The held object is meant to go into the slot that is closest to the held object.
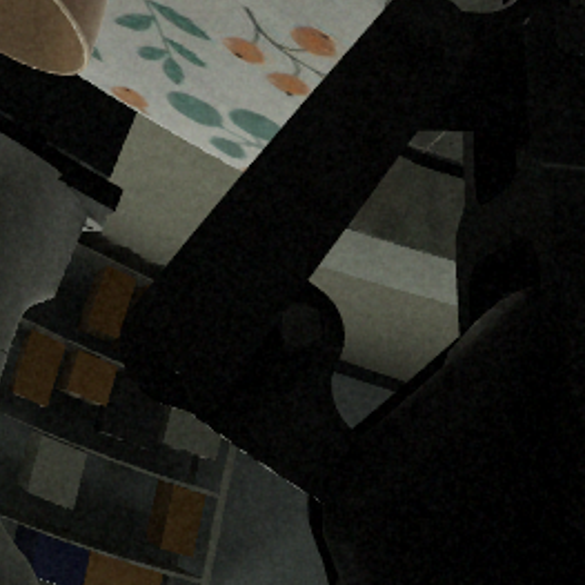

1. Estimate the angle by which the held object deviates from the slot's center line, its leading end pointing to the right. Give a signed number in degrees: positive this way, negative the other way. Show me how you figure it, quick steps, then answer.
Leading end at [451, 160]
10 mm back along its center line: [462, 151]
If it were straight, that would be at [460, 148]
The difference has a component of 1.9 px to the right
At about 3.33 px/mm, that's 1.9 / 3.33 = 0.6 mm
Its tail end leans asin(0.6 / 10) = 3° that way, so its leading end points to the left
Answer: -3
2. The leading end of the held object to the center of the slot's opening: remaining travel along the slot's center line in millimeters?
4.2 mm
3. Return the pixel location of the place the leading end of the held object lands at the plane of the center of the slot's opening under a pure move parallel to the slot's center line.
[447, 165]
